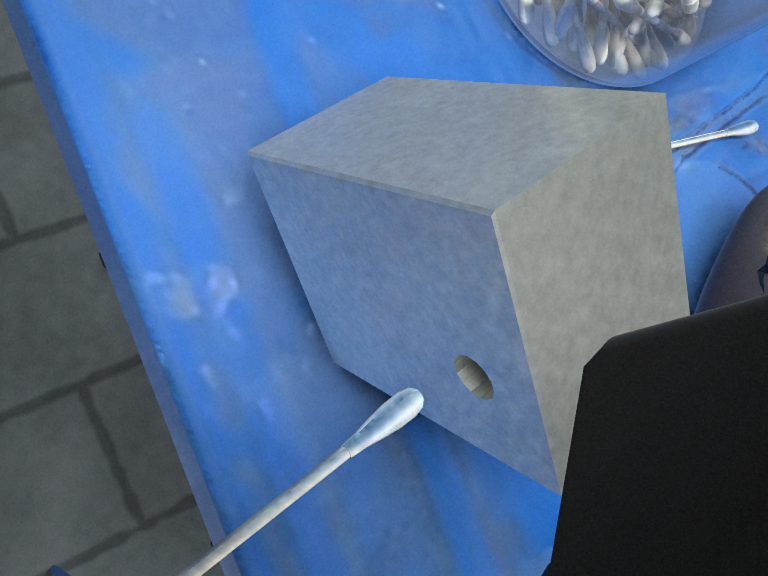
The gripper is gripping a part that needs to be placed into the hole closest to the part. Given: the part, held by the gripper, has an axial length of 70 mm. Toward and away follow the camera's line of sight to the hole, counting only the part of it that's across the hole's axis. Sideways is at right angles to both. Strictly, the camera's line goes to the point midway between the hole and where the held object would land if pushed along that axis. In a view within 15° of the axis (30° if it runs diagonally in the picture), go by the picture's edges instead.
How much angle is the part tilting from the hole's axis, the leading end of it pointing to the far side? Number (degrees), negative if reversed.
3
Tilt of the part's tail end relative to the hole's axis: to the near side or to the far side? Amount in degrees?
Near side, 3°
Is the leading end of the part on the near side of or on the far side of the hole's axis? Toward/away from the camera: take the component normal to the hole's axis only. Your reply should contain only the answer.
Near side
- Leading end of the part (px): (419, 394)
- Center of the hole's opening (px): (473, 377)
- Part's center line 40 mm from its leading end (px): (199, 567)
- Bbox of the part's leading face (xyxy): [410, 383, 428, 404]
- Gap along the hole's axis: 11.4 mm
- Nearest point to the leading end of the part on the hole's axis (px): (423, 417)
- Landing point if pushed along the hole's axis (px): (471, 353)
